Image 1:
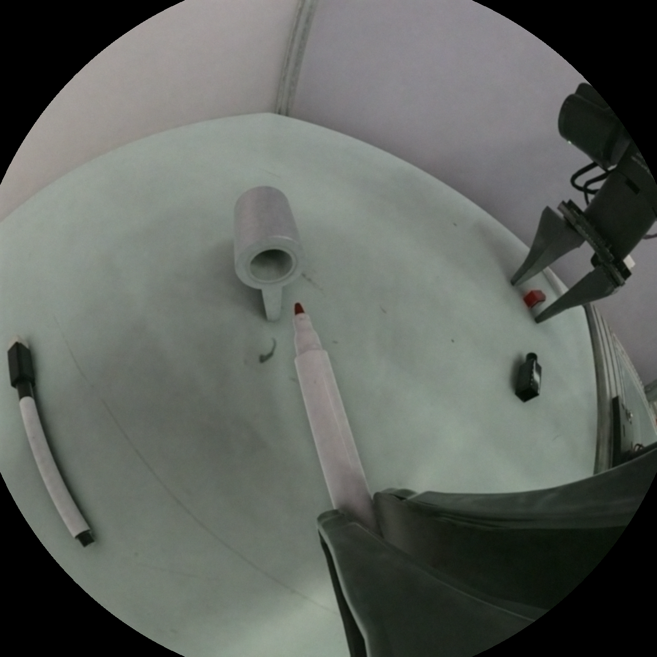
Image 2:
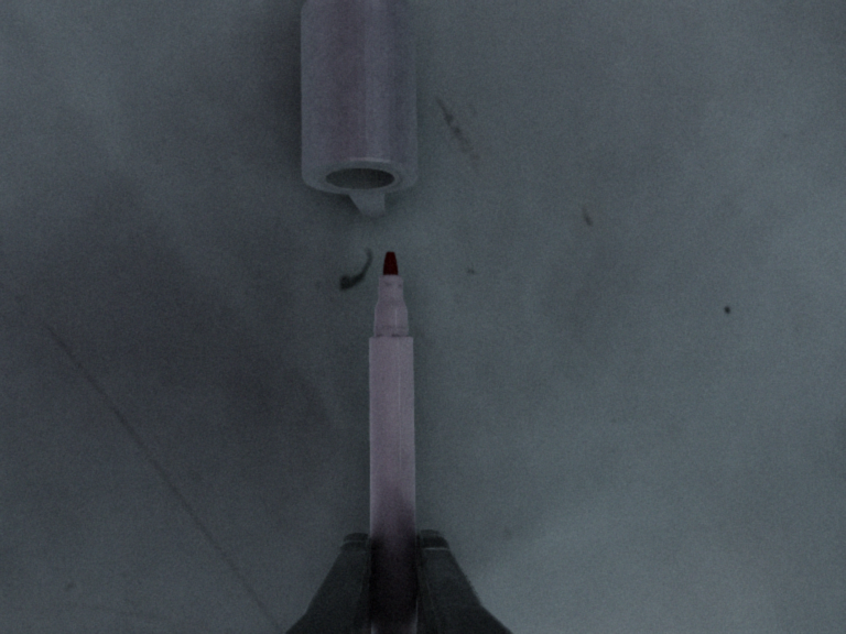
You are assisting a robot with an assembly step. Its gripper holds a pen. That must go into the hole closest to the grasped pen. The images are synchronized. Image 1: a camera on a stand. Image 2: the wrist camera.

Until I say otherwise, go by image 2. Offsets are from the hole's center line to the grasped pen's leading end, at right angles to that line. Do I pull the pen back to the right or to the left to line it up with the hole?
left
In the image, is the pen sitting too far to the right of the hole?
Yes
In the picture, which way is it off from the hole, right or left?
right
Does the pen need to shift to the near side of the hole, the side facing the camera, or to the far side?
near
